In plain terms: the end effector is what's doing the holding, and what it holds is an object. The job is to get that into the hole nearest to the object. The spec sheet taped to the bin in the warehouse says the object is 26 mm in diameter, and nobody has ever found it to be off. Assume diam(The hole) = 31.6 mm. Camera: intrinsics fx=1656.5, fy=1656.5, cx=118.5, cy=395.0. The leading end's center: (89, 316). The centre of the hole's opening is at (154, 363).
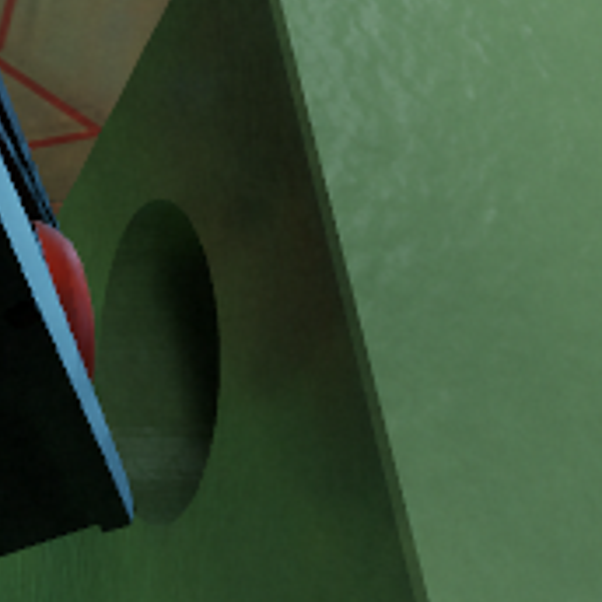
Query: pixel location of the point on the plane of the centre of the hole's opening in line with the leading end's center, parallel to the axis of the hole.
(188, 317)

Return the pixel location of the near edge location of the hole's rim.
(219, 365)

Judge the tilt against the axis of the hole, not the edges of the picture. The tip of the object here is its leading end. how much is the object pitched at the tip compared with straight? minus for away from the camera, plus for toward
+11°

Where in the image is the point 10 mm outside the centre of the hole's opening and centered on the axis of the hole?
(55, 362)

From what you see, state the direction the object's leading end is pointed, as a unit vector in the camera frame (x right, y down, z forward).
[0.98, -0.14, 0.15]

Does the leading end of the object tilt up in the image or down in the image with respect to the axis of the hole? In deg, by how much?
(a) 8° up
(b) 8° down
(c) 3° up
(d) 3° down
a

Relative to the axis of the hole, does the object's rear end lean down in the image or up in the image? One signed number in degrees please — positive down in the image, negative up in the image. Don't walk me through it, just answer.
8

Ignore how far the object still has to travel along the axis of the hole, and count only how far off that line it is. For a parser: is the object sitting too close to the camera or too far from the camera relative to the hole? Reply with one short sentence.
It is too close to the camera.

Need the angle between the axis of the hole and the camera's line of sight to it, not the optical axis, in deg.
68°
